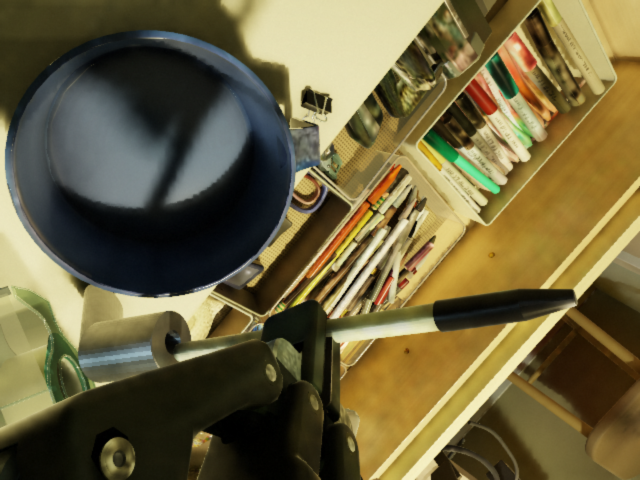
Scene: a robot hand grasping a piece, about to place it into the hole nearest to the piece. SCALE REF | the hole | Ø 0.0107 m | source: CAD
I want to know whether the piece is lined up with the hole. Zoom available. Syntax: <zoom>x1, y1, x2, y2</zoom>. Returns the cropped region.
<zoom>140, 280, 250, 390</zoom>
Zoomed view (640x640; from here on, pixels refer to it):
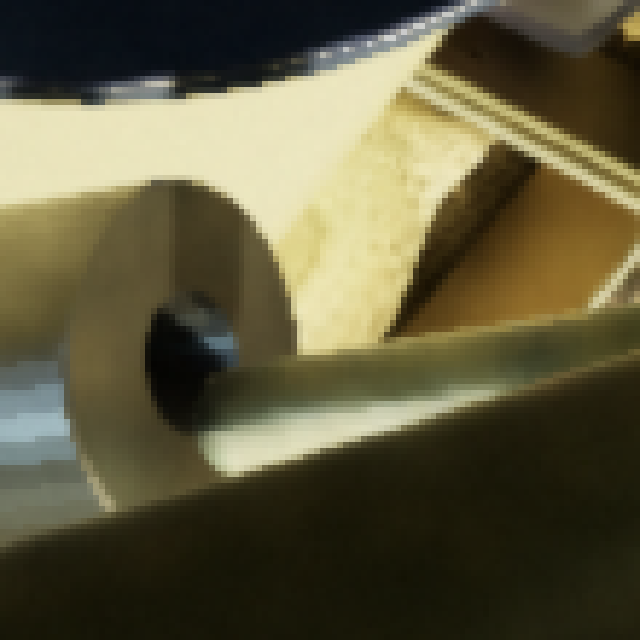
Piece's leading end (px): (237, 421)
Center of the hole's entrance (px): (192, 361)
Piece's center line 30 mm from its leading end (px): (516, 381)
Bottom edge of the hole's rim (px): (197, 435)
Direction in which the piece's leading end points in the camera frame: [-0.80, 0.23, 0.56]
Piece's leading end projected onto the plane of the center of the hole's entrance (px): (197, 426)
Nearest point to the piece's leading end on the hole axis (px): (232, 355)

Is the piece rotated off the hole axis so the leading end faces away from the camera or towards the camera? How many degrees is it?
Away, 16.8°

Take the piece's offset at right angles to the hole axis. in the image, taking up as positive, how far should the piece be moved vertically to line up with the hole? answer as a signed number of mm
+5 mm

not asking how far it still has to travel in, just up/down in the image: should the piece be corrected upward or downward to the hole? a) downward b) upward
b
